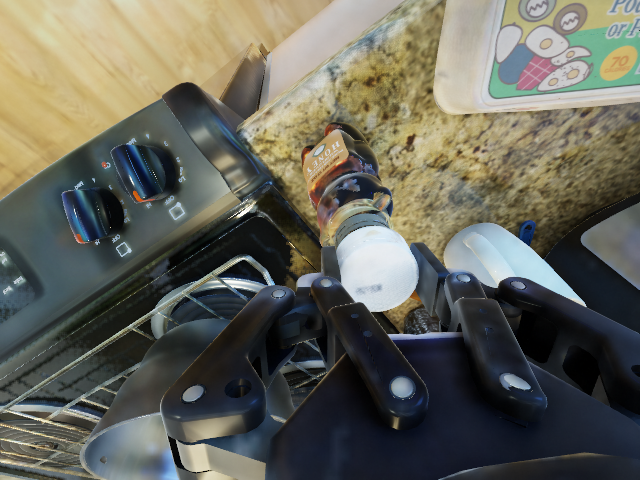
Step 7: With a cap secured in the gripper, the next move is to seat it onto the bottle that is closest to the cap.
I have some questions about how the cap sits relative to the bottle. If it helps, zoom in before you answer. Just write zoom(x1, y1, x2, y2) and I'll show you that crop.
zoom(310, 180, 440, 310)
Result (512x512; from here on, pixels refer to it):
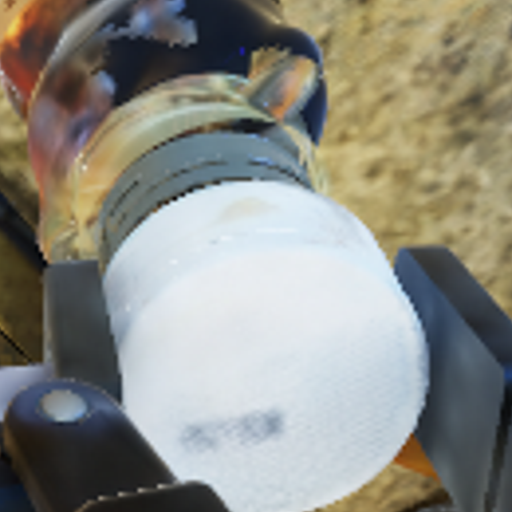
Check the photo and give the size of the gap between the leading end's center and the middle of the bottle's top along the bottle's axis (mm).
14 mm
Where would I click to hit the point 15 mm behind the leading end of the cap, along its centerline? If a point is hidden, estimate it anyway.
(264, 374)
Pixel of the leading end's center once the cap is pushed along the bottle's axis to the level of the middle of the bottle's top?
(219, 253)
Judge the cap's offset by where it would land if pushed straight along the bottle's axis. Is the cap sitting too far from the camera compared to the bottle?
No
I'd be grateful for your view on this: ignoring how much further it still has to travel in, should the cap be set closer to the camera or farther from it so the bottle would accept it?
farther
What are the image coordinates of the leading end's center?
(242, 318)
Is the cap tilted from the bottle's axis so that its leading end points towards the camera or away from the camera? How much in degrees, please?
away, 14 deg
